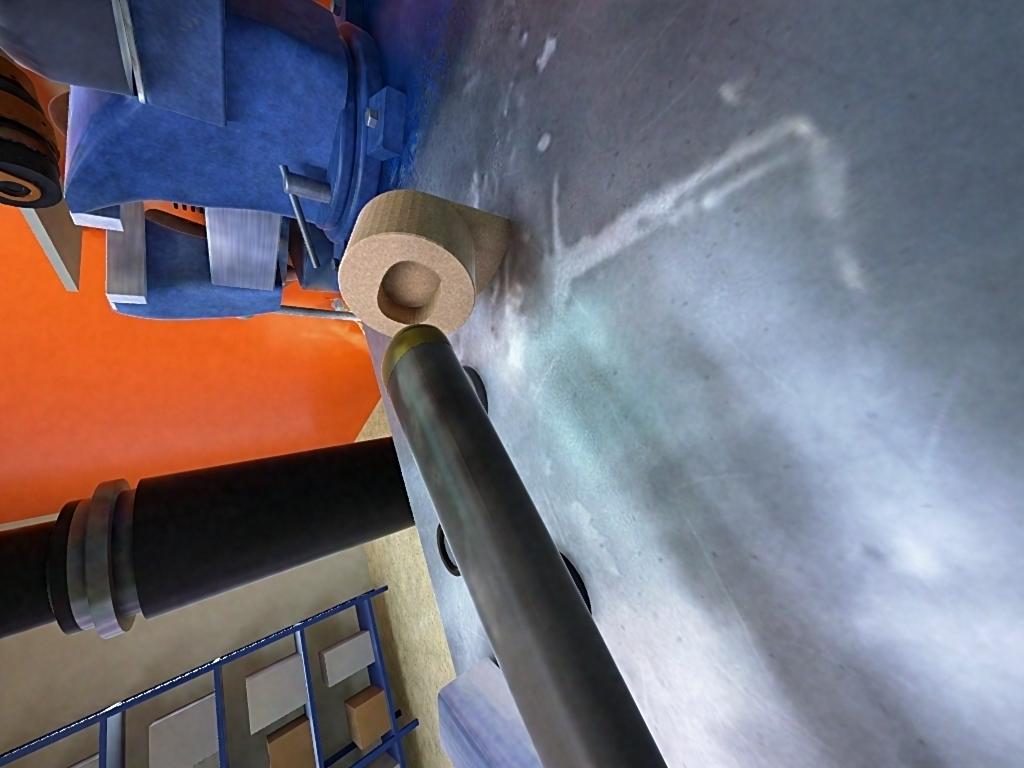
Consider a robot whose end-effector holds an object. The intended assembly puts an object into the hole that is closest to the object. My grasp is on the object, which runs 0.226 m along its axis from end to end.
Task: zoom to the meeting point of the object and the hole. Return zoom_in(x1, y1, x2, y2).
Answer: zoom_in(60, 120, 670, 730)
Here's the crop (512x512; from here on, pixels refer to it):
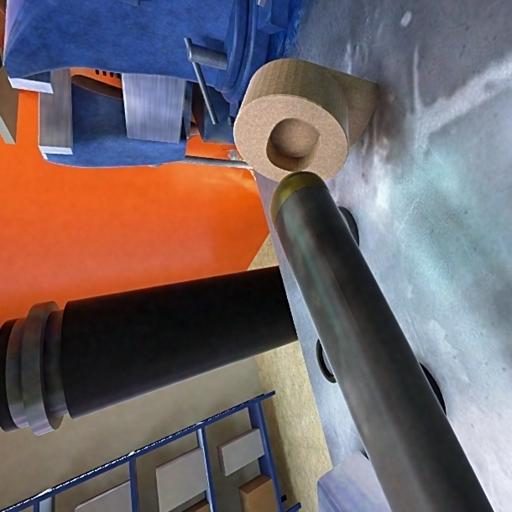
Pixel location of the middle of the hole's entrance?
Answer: (293, 147)
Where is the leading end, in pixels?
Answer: (294, 193)
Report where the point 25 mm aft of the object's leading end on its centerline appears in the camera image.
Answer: (315, 239)
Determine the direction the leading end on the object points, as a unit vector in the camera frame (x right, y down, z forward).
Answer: [-0.46, -0.75, 0.47]
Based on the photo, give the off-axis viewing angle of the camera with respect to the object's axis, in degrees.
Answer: 50 degrees
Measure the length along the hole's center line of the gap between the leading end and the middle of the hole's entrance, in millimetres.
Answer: 28.1 mm
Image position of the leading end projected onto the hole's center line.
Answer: (286, 190)
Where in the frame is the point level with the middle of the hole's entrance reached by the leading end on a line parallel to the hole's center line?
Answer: (299, 151)
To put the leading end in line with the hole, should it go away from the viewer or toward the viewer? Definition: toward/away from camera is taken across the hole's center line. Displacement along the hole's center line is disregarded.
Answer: Toward
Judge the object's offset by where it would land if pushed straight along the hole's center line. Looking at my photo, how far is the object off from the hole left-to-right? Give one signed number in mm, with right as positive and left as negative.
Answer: +3.1 mm
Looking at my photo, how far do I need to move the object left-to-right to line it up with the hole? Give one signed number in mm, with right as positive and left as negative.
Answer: -3.1 mm
